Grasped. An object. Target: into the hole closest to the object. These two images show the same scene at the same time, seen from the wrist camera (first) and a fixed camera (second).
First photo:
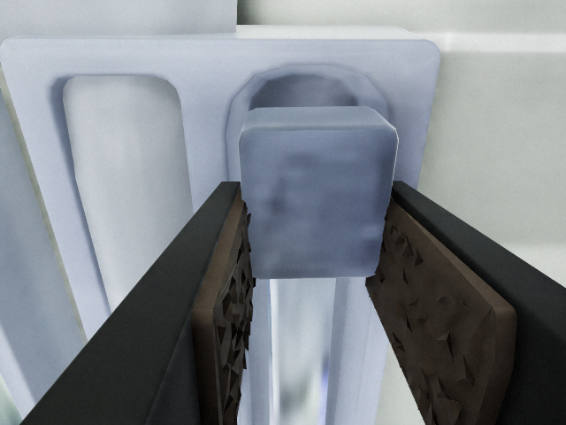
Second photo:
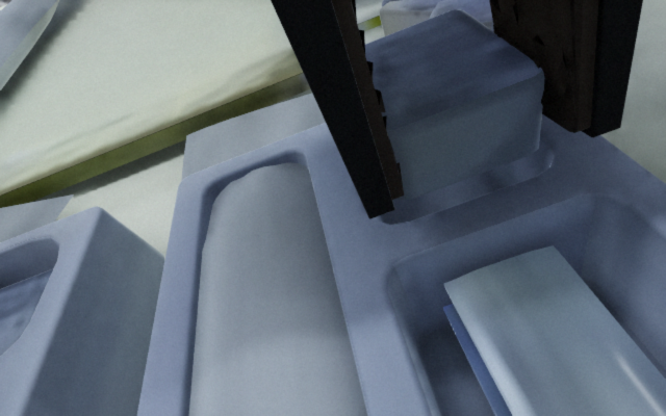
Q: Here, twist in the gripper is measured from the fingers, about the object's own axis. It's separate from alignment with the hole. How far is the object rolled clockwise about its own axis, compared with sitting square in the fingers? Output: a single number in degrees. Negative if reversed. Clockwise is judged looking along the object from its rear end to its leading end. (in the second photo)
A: -1
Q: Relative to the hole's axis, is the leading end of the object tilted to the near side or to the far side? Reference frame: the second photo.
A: far side
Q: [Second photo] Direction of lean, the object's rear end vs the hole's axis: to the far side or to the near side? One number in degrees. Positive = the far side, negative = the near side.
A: -2
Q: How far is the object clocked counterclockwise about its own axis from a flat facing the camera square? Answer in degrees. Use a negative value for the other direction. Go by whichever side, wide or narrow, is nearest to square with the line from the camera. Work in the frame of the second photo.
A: 18
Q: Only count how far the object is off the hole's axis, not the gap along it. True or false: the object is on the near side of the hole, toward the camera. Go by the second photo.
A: True
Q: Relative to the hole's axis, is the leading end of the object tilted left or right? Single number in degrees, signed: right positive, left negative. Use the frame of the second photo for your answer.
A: -1
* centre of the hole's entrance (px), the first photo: (307, 165)
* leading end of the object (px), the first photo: (309, 176)
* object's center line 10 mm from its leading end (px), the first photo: (313, 196)
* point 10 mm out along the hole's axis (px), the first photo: (311, 180)
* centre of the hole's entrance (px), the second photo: (435, 145)
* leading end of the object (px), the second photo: (436, 136)
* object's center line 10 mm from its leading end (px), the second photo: (430, 94)
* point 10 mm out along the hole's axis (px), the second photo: (428, 105)
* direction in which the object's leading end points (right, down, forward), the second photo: [0.29, 0.66, 0.70]
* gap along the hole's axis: 0.35 cm
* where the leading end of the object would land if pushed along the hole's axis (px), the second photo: (438, 149)
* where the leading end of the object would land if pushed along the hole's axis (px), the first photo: (307, 171)
